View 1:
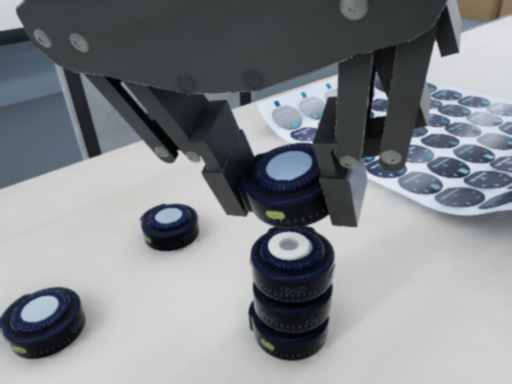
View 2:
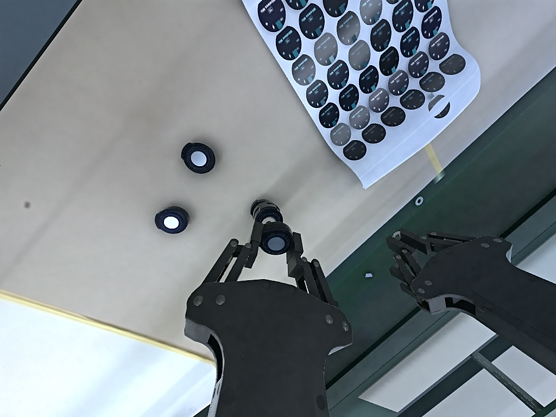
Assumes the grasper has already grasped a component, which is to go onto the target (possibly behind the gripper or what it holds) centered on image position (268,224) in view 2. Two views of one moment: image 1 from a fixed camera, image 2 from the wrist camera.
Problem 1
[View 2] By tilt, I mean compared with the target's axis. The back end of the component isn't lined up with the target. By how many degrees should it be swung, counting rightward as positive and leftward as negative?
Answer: +13°
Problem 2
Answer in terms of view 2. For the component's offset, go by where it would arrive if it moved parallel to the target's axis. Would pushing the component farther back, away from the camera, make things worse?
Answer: Yes
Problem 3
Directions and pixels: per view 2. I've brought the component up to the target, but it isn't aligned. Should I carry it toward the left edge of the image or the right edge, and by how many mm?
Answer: The left edge, 1.3 mm
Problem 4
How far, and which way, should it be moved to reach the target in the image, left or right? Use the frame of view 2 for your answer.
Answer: 1.3 mm left
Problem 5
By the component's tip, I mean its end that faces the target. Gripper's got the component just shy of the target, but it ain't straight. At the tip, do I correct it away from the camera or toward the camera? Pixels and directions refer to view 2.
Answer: Away
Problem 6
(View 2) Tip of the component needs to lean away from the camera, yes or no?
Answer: Yes
